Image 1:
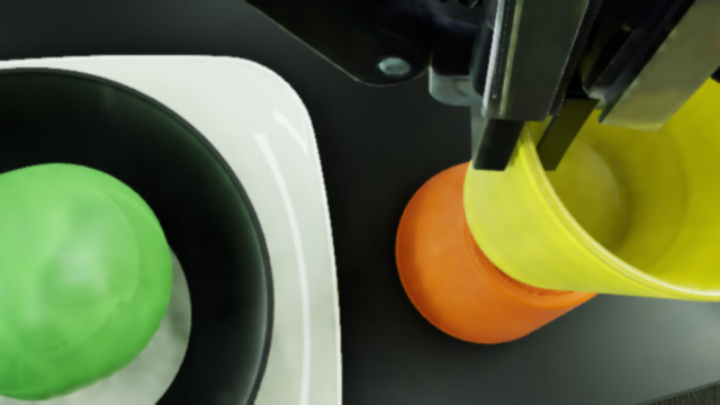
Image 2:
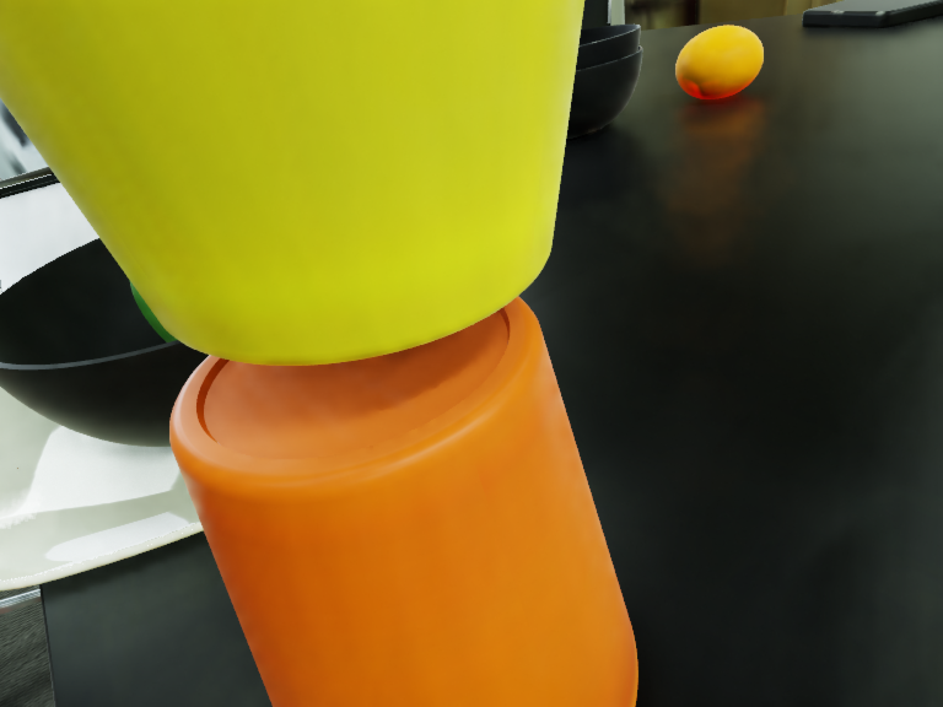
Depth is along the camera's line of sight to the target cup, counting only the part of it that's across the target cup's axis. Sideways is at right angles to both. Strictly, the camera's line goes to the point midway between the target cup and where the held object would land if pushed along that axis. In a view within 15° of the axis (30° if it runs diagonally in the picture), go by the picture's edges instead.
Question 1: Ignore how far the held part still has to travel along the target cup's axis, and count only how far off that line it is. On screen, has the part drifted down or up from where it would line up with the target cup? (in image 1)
Up
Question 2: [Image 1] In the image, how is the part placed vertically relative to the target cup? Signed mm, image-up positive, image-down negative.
+6.4 mm
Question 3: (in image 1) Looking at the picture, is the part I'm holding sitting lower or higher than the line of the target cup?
higher
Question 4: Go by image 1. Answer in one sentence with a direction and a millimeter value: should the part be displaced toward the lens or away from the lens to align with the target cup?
It should be displaced 1.0 mm away from the lens.
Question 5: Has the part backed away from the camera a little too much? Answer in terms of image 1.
No
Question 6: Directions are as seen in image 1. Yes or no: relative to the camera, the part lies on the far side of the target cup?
No
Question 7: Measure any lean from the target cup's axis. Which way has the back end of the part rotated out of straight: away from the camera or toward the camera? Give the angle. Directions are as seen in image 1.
Away from the camera, 5°
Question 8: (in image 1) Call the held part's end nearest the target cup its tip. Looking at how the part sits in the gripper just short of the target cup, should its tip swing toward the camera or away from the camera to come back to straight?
Its tip should swing 5° away from the camera.
